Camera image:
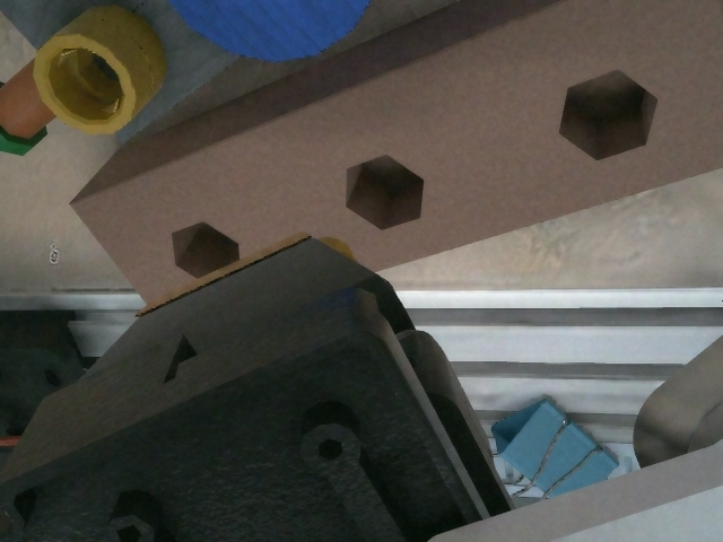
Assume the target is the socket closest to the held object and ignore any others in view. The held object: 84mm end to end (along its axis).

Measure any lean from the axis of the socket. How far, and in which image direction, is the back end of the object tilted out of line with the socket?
7.0° to the right
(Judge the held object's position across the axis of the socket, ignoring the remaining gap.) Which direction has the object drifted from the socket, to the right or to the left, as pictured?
It has drifted to the left.
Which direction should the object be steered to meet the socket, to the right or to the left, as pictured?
It should be steered to the right.
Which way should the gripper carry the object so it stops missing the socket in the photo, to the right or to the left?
It should carry it to the right.
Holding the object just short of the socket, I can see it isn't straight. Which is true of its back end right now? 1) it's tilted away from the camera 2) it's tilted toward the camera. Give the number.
2
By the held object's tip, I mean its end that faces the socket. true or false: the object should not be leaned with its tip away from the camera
true
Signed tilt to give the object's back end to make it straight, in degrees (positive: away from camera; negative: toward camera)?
+14.1°
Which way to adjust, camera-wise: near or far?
Far.
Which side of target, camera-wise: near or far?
Near.
